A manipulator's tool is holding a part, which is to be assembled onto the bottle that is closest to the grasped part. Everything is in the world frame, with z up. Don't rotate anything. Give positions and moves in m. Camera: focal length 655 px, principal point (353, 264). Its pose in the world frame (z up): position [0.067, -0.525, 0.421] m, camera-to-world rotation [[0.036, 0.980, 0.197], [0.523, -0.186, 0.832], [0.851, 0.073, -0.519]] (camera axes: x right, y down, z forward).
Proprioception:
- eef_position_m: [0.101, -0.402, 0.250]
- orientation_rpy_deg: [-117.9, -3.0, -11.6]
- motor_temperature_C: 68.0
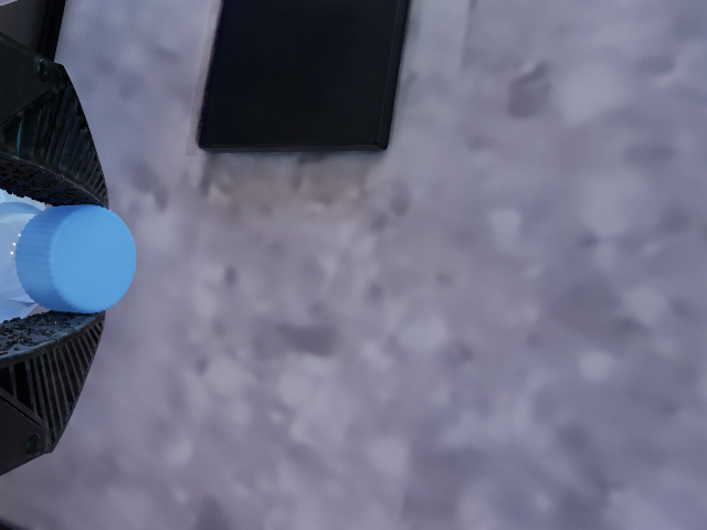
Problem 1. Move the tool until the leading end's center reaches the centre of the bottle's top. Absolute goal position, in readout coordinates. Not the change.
[0.100, -0.407, 0.245]

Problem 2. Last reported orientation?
[-117.9, -3.0, -11.6]
